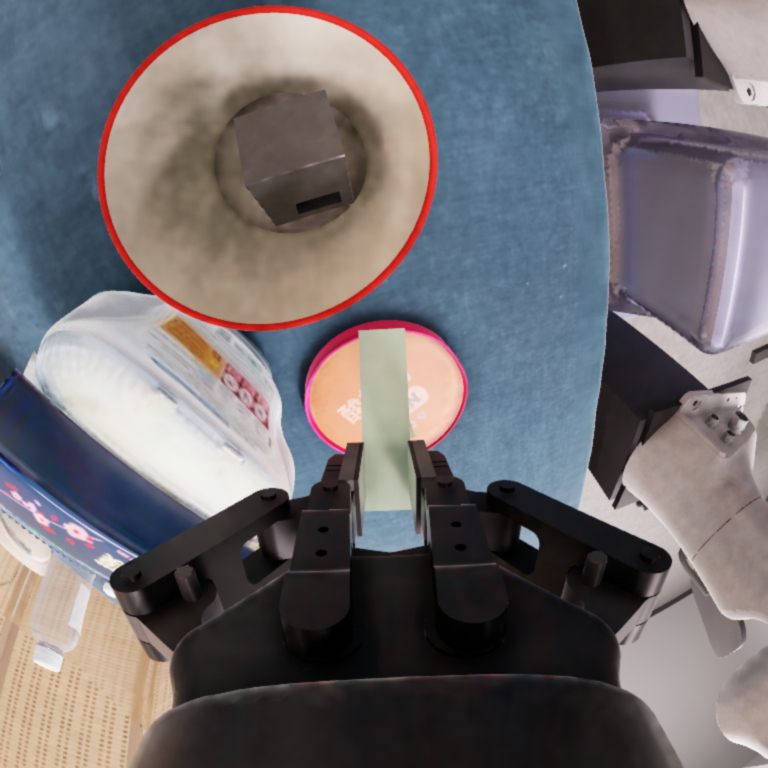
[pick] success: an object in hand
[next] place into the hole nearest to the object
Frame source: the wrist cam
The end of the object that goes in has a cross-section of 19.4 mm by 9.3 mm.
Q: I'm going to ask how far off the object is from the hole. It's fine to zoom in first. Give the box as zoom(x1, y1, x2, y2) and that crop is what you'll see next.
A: zoom(170, 110, 610, 550)
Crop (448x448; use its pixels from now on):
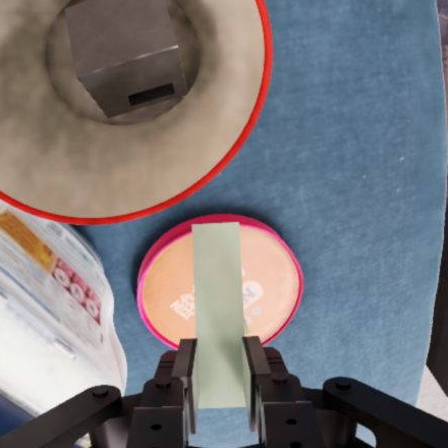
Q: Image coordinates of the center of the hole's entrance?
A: x=150, y=94
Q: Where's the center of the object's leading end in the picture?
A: x=215, y=225
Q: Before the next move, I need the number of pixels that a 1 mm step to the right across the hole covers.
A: 2.2
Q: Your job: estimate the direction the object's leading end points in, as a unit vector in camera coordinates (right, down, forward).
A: [-0.04, -1.00, 0.09]
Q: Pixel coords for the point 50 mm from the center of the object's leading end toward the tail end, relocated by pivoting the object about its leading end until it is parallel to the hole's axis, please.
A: x=247, y=339
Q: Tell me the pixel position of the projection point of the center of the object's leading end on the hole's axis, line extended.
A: x=187, y=233
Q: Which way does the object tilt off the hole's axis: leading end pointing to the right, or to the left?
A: Right
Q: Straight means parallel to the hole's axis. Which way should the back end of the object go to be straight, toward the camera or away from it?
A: Away from the camera, by 7°.
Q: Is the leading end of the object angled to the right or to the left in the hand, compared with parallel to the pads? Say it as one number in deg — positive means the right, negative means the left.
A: -1
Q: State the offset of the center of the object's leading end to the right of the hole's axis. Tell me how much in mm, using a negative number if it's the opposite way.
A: 12
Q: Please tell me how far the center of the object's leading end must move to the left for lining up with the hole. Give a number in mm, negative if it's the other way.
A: 12
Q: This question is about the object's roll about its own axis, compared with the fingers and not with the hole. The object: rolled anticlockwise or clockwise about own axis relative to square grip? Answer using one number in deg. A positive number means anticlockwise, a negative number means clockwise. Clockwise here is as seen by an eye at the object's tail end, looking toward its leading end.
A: 2
